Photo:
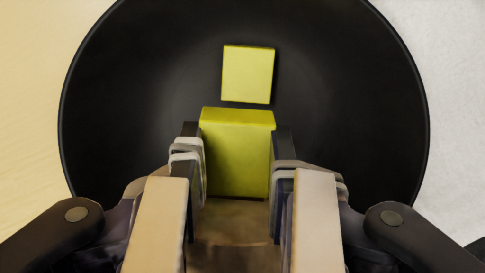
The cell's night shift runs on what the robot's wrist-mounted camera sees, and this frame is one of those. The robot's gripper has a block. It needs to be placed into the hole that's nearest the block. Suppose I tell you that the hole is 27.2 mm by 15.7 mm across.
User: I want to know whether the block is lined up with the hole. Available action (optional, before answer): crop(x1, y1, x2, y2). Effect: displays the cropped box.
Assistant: crop(150, 70, 320, 240)
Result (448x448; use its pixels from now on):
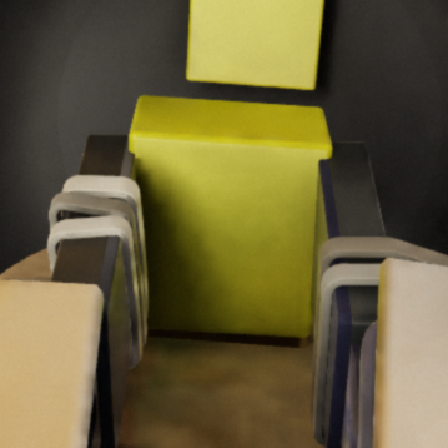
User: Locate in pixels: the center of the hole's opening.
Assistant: (215, 315)
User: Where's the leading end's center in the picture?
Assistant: (217, 306)
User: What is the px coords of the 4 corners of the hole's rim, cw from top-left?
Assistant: (131, 285), (304, 298), (308, 348), (117, 334)
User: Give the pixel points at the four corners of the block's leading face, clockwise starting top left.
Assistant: (131, 275), (303, 286), (310, 340), (122, 329)
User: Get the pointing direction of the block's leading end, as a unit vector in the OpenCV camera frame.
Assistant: [-0.08, 0.91, 0.41]
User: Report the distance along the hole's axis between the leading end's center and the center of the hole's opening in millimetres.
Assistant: 2 mm
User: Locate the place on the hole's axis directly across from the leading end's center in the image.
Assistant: (216, 302)
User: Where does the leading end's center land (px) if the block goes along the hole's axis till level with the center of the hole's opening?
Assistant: (216, 320)
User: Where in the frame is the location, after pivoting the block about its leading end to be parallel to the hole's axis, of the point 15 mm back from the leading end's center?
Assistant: (224, 212)
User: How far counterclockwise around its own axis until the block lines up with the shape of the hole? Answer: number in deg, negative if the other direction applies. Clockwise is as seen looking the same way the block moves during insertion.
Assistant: -2
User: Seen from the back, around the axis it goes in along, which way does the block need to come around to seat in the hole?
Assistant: Clockwise
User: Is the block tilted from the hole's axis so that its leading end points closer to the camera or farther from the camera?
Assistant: Farther
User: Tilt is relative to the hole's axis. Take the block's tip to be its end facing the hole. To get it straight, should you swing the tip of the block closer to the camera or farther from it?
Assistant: closer
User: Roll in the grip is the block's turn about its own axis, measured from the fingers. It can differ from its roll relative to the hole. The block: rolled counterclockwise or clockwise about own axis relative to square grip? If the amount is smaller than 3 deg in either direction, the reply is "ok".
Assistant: ok
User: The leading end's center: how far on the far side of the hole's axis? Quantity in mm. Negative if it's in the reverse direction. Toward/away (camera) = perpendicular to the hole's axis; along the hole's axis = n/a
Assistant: -2
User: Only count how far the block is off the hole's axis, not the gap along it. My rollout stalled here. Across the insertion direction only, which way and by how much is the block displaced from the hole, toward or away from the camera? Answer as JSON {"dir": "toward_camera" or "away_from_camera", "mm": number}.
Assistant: {"dir": "toward_camera", "mm": 2}
